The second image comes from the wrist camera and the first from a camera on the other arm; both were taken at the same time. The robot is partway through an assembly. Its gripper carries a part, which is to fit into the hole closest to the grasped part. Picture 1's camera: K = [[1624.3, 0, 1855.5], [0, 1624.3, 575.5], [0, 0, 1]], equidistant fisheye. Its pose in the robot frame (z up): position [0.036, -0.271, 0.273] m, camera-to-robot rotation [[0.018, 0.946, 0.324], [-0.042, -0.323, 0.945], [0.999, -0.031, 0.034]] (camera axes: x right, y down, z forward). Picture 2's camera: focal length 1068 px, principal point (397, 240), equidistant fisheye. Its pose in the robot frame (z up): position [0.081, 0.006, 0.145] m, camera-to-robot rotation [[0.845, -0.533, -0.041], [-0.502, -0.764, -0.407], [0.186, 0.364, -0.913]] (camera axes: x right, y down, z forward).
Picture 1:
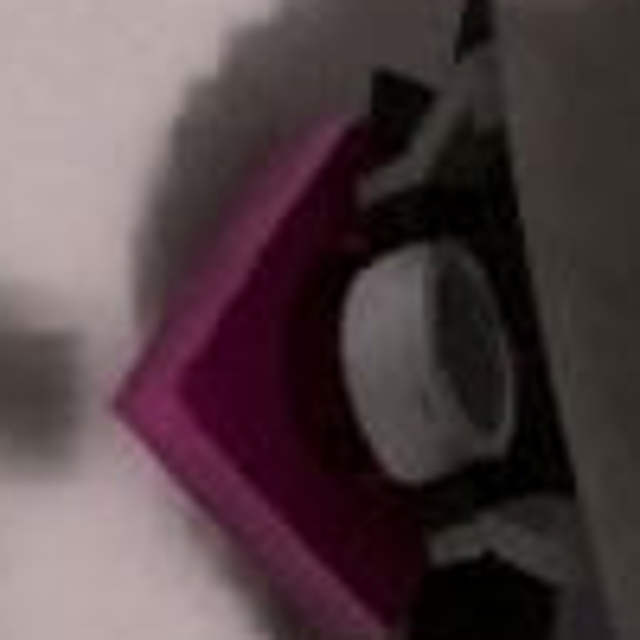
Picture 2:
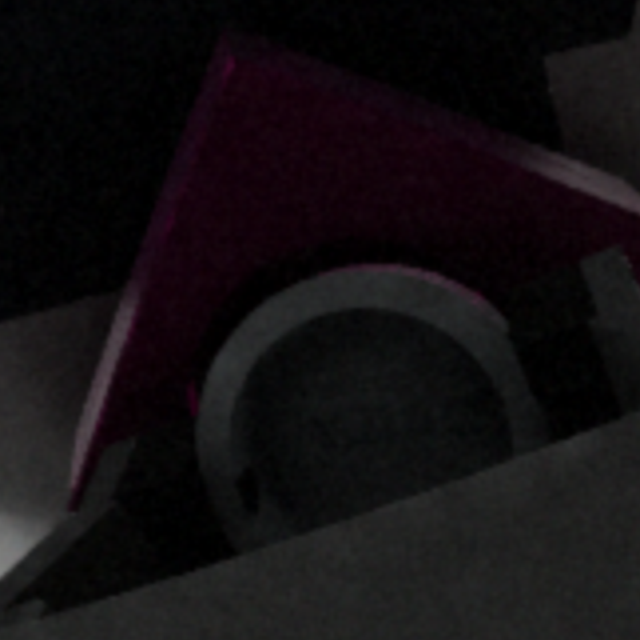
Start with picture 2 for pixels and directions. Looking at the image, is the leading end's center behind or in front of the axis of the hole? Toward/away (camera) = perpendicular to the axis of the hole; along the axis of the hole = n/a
Behind

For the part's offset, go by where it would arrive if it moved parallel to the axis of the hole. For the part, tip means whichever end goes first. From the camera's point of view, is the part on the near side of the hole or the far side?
The far side.

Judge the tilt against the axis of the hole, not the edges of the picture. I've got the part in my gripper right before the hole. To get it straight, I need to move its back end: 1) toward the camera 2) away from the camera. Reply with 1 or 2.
2

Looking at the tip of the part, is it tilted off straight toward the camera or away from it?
Away

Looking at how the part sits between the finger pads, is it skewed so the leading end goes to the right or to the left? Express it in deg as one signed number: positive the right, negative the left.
-0.1

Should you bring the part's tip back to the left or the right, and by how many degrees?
The left, 12.9°
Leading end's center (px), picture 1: (384, 378)
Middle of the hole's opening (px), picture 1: (364, 359)
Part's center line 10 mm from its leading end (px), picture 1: (429, 362)
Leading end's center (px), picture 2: (393, 417)
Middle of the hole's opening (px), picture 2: (350, 390)
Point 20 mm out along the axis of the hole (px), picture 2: (376, 474)
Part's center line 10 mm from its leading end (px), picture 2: (380, 434)
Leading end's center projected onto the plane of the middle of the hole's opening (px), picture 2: (383, 388)
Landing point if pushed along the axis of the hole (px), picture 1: (359, 382)
